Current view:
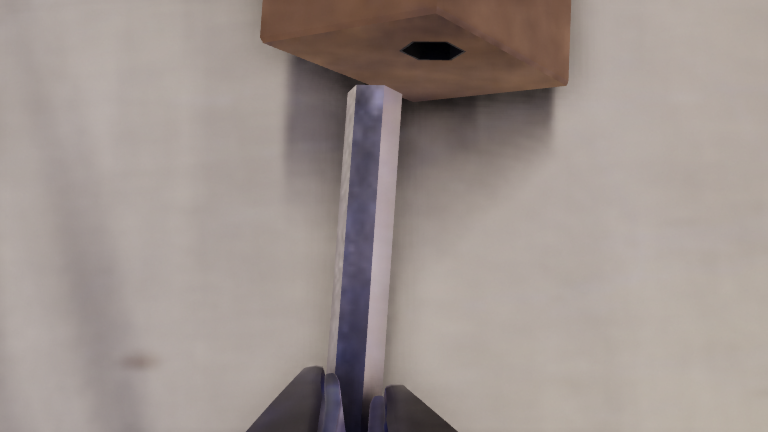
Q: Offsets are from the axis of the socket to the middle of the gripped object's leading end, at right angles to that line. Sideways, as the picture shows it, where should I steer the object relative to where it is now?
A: Further right

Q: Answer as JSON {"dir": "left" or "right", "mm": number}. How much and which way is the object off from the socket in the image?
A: {"dir": "left", "mm": 6}

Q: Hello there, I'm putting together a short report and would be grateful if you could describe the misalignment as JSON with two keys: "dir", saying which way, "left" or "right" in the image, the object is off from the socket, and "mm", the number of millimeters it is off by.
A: {"dir": "left", "mm": 6}

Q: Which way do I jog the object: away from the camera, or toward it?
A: away

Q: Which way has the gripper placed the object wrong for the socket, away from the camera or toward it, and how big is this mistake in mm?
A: Toward the camera, 4 mm.

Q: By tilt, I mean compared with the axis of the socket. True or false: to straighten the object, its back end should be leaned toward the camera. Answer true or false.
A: false
